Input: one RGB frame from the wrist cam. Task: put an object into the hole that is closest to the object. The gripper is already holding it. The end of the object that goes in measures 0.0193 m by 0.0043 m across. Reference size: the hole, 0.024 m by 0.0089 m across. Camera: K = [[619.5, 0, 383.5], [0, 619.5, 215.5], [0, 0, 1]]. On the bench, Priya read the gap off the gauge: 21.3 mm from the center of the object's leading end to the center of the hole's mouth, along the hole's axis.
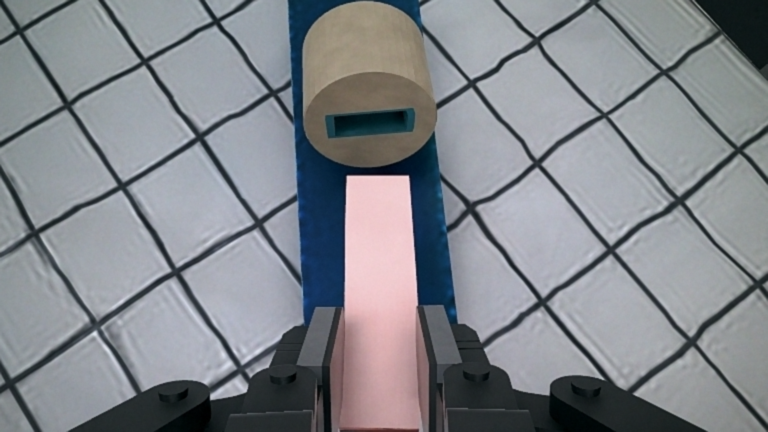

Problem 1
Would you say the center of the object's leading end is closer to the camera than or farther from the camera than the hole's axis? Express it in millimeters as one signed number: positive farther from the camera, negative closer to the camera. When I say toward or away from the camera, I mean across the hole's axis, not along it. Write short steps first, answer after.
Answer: Leading end at [378, 178], hole at [370, 123]
Gap along the axis ≈ 21.3 mm
Pushed straight in, it lands at [373, 128]
Its miss has a component of 5.0 px farther from the camera
Scale that way ≈ 2.22 px/mm
Offset = 5.0 / 2.22 = 2.3 mm
Final answer: 2.3
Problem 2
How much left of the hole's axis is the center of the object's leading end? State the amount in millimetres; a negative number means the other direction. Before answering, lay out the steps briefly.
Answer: Leading end at [378, 178], hole at [370, 123]
Gap along the axis ≈ 21.3 mm
Pushed straight in, it lands at [373, 128]
Its miss has a component of 1.8 px right
Scale that way ≈ 3.1 px/mm
Offset = 1.8 / 3.1 = 0.6 mm
Final answer: -0.6
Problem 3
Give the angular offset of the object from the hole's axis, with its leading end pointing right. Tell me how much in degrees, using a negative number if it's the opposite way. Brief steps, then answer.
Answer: Leading end at [378, 178]
50 mm back along its center line: [380, 336]
If it were straight, that would be at [393, 327]
The difference has a component of 14.8 px left
At about 3.86 px/mm, that's 14.8 / 3.86 = 3.8 mm
Its tail end leans asin(3.8 / 50) = 4° that way, so its leading end points right
Final answer: 4
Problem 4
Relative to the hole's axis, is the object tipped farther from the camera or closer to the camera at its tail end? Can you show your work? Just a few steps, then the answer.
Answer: If it were straight, the object would be seen about 50° from end-on
It's seen about 56° from end-on
Its tail end leans 56 - 50 = 6° farther from the camera, so its leading end points closer to the camera
Final answer: Farther
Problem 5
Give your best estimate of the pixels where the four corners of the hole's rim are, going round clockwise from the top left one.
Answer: [332, 116], [407, 110], [407, 130], [334, 136]
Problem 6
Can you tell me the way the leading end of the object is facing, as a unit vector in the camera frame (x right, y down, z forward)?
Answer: [-0.01, -0.86, 0.51]
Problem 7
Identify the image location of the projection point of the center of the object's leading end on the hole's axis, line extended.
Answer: [375, 173]
